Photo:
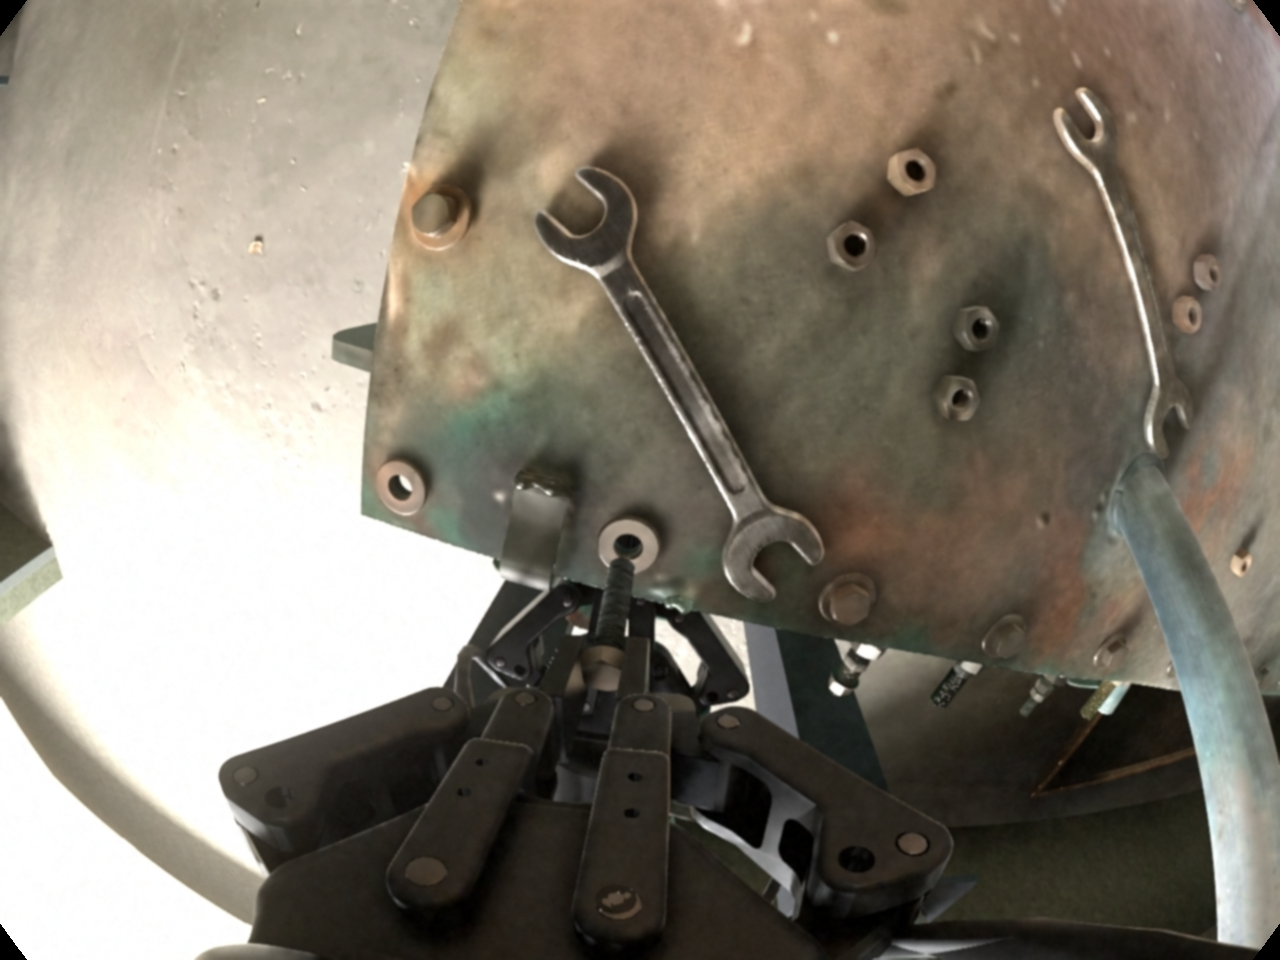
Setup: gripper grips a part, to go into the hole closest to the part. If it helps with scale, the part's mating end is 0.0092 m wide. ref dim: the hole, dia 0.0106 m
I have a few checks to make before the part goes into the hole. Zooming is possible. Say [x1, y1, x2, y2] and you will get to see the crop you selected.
[550, 490, 700, 640]
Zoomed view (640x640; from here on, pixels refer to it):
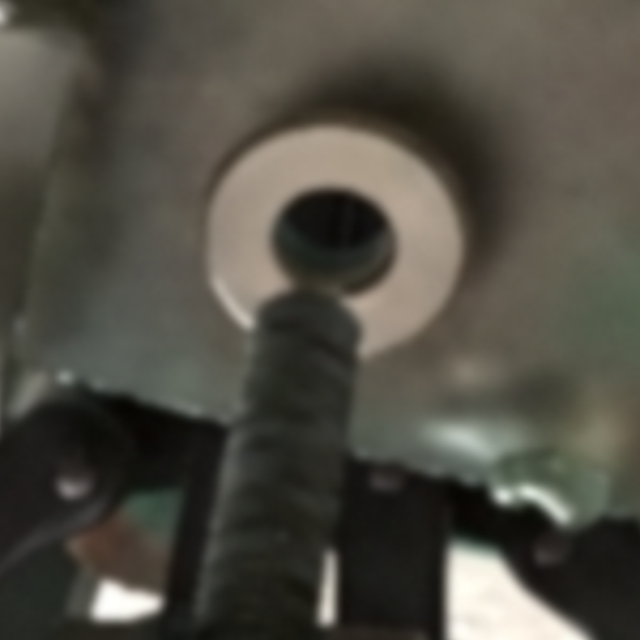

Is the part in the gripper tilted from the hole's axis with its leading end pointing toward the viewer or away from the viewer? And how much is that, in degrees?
toward, 16 degrees

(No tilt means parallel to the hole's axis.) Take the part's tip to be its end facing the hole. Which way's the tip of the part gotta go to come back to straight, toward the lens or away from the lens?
Away

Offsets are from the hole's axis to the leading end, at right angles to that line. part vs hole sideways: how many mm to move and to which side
0.6 mm, right

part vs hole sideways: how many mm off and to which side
0.6 mm, left

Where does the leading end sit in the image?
[308, 322]

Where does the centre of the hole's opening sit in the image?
[333, 243]

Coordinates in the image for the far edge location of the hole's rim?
[321, 299]

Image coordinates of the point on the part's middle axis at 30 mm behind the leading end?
[259, 613]

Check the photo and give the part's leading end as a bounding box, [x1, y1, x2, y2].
[253, 282, 363, 361]

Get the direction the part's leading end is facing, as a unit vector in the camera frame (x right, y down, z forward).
[0.09, -0.58, 0.81]

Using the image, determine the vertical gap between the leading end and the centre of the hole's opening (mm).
14.5 mm

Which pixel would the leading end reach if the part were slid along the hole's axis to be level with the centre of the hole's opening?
[326, 243]

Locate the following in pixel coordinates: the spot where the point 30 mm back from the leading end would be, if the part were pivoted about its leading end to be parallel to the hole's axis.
[260, 527]
